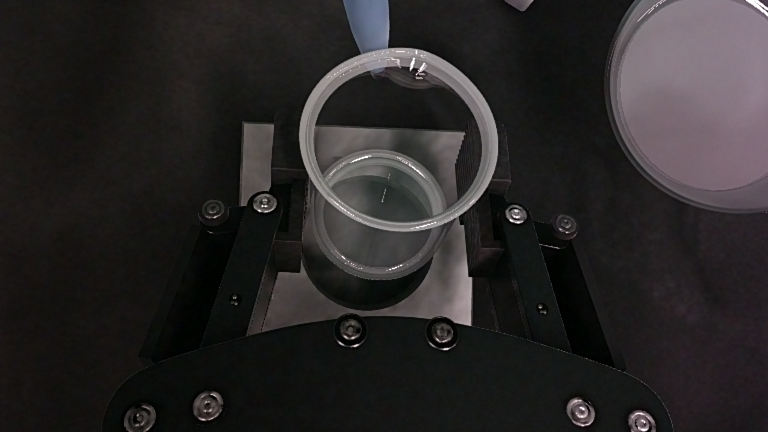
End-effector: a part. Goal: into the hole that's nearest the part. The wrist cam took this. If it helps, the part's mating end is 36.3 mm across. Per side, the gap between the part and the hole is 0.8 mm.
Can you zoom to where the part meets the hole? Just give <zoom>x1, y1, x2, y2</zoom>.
<zoom>230, 80, 520, 370</zoom>
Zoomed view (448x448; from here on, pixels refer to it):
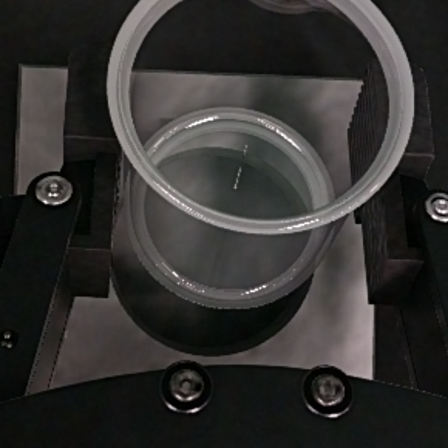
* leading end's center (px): (229,209)
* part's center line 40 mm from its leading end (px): (256,109)
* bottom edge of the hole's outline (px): (212,356)
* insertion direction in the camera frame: [-0.08, 0.04, 1.00]
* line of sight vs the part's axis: 20 degrees
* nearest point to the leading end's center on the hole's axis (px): (215,251)
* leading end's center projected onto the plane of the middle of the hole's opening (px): (226,210)

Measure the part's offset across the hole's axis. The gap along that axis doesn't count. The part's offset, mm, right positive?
2.4 mm

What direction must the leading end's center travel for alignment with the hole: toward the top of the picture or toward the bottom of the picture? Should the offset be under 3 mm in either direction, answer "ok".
down

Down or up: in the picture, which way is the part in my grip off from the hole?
up

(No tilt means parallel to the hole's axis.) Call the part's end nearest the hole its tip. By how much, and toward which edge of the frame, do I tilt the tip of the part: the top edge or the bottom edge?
17° toward the top edge

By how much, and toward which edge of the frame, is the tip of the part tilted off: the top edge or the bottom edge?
17° toward the bottom edge

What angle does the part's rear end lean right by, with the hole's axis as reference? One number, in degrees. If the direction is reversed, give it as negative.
1

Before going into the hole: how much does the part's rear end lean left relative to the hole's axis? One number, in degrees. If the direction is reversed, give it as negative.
-1
